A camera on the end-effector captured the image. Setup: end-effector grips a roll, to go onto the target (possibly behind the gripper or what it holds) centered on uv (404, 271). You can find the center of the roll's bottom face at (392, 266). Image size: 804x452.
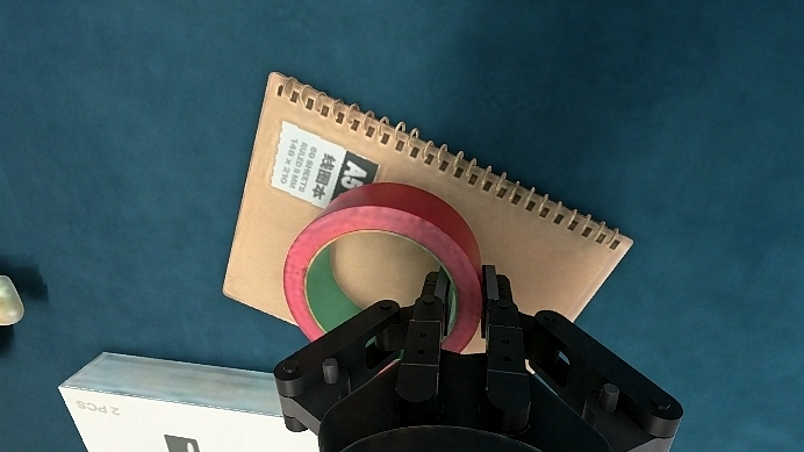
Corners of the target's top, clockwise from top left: (270, 66), (641, 239), (501, 417), (217, 295)
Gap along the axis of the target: 4 mm
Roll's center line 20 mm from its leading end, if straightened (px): (386, 283)
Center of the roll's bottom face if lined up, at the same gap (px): (403, 274)
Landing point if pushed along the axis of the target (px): (394, 263)
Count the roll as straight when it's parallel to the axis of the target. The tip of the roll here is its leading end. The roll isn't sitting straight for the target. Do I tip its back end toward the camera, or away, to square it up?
Toward
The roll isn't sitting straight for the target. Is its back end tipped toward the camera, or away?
Away
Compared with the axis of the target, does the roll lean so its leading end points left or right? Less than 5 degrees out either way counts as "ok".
ok
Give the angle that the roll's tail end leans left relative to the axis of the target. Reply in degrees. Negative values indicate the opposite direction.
0
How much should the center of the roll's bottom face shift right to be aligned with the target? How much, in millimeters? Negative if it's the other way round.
8
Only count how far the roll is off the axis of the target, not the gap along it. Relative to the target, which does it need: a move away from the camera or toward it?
away
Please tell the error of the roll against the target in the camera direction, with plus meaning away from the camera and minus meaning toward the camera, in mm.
-2 mm
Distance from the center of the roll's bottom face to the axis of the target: 8 mm
